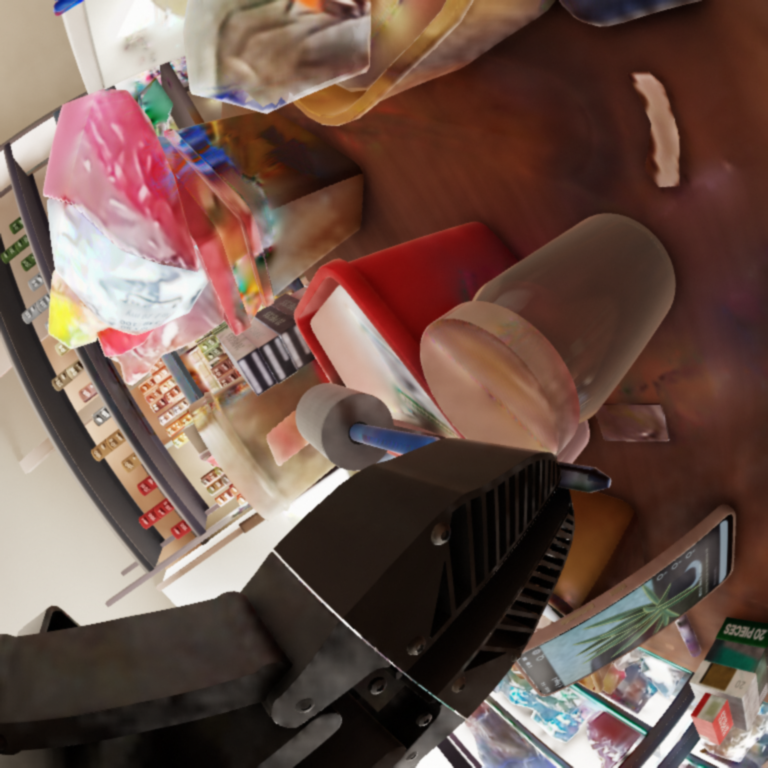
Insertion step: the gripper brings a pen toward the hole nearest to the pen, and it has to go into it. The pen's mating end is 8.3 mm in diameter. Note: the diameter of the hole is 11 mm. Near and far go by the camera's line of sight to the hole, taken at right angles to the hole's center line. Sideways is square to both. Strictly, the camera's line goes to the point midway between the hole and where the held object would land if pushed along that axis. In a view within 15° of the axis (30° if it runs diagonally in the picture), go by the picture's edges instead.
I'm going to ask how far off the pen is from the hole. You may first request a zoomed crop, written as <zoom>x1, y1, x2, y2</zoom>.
<zoom>310, 390, 410, 490</zoom>
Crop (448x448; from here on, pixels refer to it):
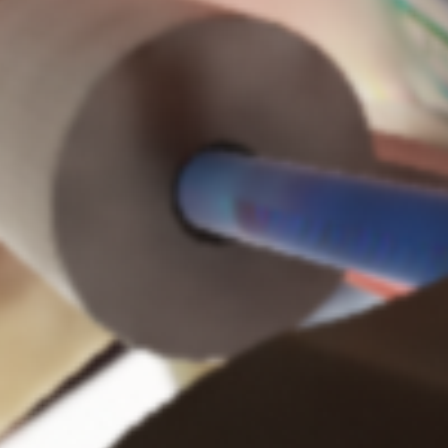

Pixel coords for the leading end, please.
(200, 186)

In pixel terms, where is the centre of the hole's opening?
(220, 193)

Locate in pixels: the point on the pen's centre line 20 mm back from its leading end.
(311, 212)

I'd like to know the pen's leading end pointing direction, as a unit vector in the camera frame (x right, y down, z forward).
[-0.57, -0.01, 0.82]

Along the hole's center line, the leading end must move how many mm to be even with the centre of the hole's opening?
1 mm

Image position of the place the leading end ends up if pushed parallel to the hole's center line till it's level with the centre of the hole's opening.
(196, 184)

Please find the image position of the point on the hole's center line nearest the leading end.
(224, 195)

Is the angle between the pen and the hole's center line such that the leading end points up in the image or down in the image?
Down

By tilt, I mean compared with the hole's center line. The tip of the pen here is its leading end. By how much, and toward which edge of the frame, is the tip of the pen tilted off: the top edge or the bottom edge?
8° toward the bottom edge

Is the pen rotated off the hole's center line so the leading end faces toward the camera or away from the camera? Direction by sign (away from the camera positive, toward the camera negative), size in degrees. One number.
-4

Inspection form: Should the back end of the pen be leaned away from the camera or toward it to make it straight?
The back end should be leaned 4° toward the camera.

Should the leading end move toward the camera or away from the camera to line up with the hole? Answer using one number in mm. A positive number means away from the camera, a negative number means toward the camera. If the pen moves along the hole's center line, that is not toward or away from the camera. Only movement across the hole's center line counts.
3

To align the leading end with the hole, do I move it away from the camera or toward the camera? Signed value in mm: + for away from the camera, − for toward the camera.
3

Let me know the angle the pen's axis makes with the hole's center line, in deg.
9

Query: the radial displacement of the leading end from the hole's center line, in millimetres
3
